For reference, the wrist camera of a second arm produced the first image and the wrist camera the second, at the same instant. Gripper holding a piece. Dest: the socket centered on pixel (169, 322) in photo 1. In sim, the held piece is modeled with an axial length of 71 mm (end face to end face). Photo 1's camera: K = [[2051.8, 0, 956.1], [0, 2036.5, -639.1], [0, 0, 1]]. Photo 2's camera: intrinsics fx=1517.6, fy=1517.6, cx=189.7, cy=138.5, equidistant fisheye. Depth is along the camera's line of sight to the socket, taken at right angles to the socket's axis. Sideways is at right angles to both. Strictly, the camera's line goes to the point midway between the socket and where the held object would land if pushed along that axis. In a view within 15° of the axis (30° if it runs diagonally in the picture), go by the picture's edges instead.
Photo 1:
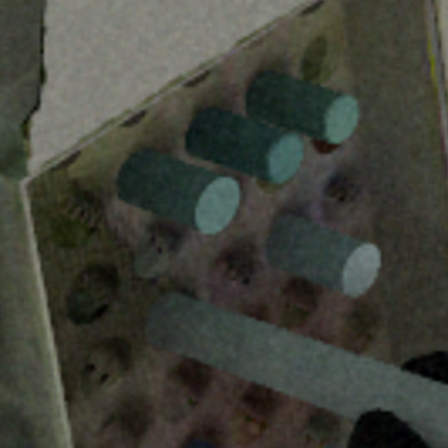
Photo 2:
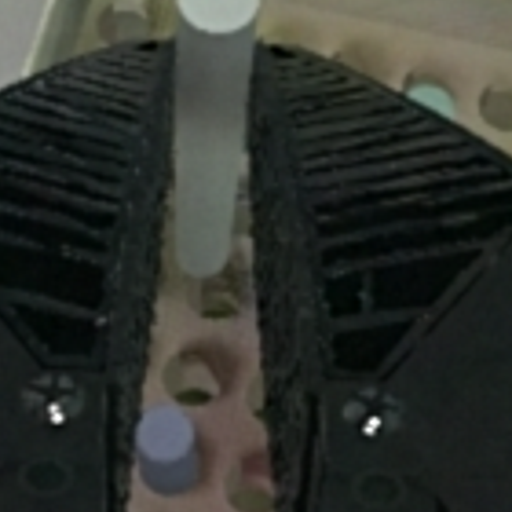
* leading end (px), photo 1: (163, 317)
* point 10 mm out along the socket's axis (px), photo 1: (211, 340)
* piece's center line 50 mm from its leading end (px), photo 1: (397, 401)
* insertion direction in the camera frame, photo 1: [-0.87, -0.05, 0.50]
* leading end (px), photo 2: (201, 253)
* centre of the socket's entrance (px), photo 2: (214, 291)
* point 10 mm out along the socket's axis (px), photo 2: (215, 266)
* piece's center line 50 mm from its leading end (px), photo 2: (212, 90)
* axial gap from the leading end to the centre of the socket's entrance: 3.1 mm
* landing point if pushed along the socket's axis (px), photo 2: (201, 261)
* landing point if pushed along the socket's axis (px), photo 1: (149, 311)

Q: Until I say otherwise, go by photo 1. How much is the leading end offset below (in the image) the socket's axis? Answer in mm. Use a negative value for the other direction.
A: -0.4

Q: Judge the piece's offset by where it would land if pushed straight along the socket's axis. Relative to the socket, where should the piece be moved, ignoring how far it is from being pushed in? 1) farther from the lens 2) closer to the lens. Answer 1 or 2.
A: 1

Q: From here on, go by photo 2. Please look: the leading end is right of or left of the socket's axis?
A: left

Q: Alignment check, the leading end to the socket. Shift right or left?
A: right

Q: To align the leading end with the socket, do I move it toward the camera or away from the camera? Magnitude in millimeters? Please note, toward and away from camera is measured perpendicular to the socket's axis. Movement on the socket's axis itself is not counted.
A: toward, 4.8 mm

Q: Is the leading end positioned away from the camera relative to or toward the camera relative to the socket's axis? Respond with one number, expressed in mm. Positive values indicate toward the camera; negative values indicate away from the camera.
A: -4.8
